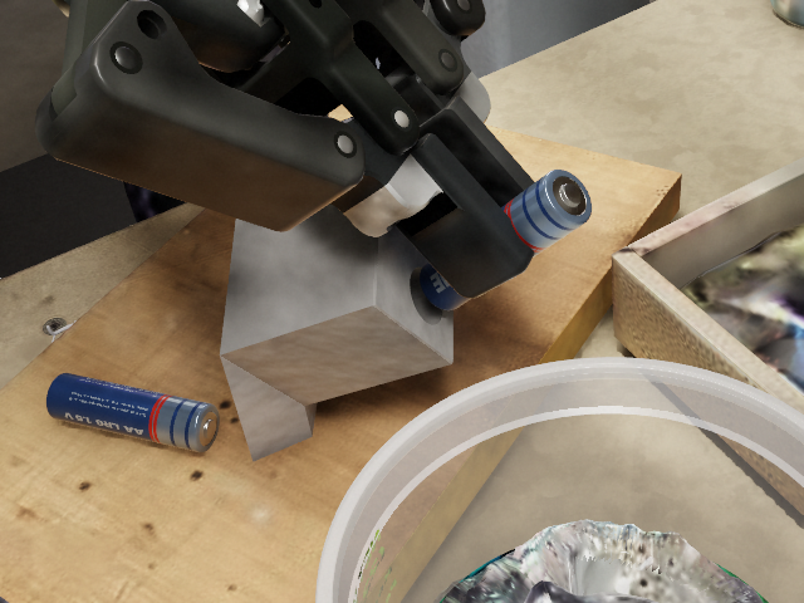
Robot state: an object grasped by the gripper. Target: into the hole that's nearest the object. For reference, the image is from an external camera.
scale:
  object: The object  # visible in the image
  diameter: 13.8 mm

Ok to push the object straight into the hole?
Not yet. Tilt the object's rear end 12° down in the image and 19° farther from the camera, pivoting on its leading end. Move the object 1.3 mm down in the image and 4.4 mm closer to the camera. Then slide it straight in.
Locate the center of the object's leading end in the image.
x=440, y=286
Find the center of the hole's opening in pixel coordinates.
x=426, y=296
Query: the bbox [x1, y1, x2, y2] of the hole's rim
[409, 267, 442, 325]
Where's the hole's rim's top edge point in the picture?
x=417, y=267
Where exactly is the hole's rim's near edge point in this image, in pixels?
x=412, y=300
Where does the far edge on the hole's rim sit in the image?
x=439, y=291
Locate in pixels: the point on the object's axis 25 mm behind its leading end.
x=502, y=243
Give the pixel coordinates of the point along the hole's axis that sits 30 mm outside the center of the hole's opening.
x=532, y=261
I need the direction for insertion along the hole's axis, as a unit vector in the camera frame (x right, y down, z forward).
[-0.83, 0.27, 0.49]
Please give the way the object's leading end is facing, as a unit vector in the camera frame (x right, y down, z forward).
[-0.55, 0.40, 0.73]
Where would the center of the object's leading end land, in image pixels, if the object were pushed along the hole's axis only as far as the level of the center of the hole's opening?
x=432, y=288
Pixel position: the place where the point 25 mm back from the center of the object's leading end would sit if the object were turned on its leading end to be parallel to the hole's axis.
x=528, y=257
